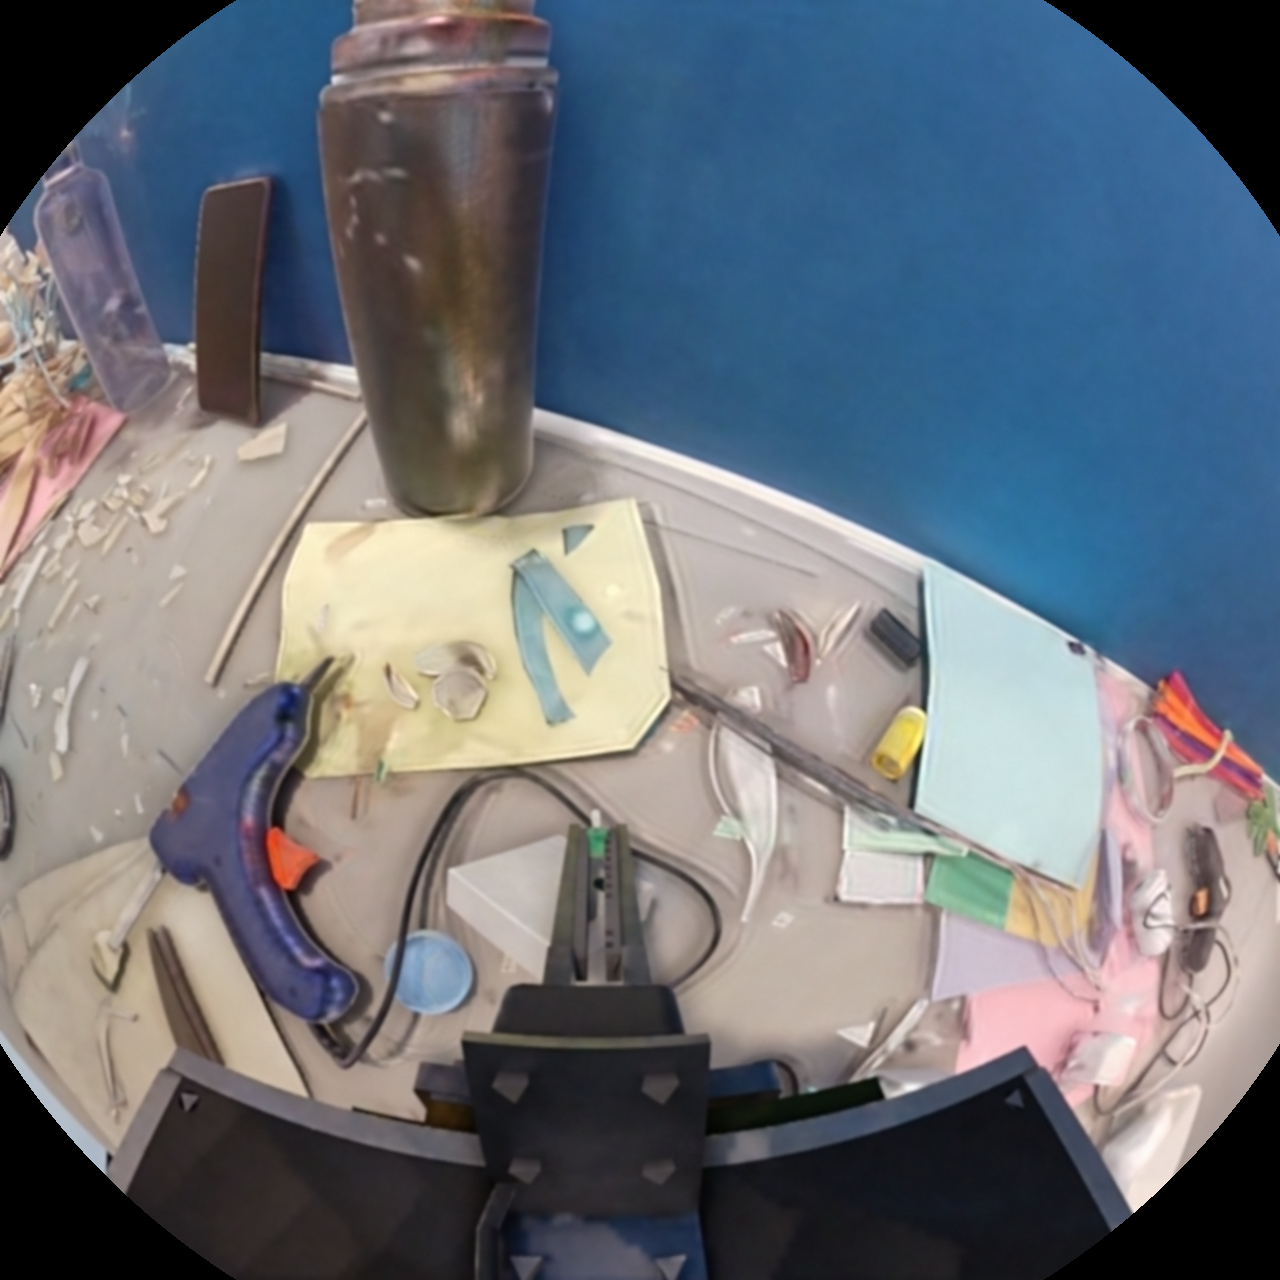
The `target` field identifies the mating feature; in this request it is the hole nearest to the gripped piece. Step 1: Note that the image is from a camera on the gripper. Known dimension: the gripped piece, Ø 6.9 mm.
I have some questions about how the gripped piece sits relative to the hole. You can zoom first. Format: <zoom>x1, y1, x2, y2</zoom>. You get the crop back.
<zoom>520, 780, 660, 920</zoom>
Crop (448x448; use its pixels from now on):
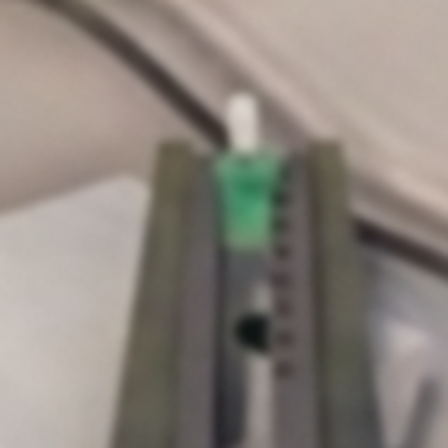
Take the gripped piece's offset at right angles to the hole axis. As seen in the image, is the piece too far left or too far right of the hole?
Too far left
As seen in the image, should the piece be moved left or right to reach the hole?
Right
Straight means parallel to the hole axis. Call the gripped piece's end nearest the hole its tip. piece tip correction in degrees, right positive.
-11
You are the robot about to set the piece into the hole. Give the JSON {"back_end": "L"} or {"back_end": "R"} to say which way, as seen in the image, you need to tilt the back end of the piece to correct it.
{"back_end": "R"}
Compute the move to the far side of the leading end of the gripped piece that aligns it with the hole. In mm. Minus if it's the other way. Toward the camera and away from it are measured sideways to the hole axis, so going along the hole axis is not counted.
-1.6
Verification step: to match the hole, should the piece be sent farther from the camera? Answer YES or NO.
NO
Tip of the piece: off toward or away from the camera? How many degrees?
Away, 12°
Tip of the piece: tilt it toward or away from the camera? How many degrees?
Toward, 12°
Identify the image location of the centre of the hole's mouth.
[282, 336]
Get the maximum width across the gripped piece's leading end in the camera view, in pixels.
69
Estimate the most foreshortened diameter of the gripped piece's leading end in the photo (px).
42
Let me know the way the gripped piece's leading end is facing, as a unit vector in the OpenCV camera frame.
[0.02, 0.96, 0.27]
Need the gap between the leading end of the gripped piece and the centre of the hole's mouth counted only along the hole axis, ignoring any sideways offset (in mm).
10.9
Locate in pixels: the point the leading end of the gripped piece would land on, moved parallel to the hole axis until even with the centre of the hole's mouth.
[235, 319]
